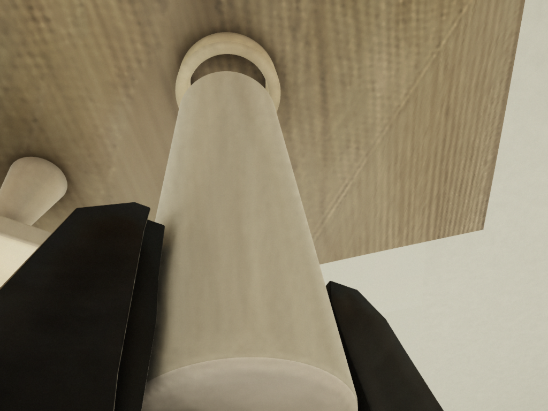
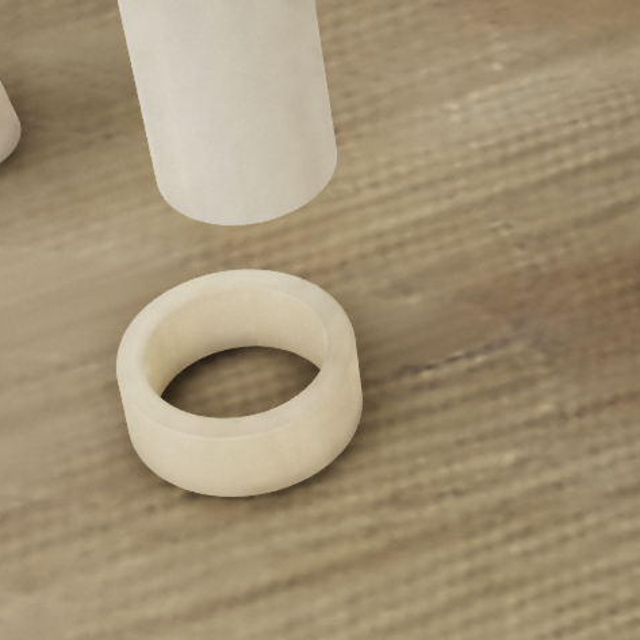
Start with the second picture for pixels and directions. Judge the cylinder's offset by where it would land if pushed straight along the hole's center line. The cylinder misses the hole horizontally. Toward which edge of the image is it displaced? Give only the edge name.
right
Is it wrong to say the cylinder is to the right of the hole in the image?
No
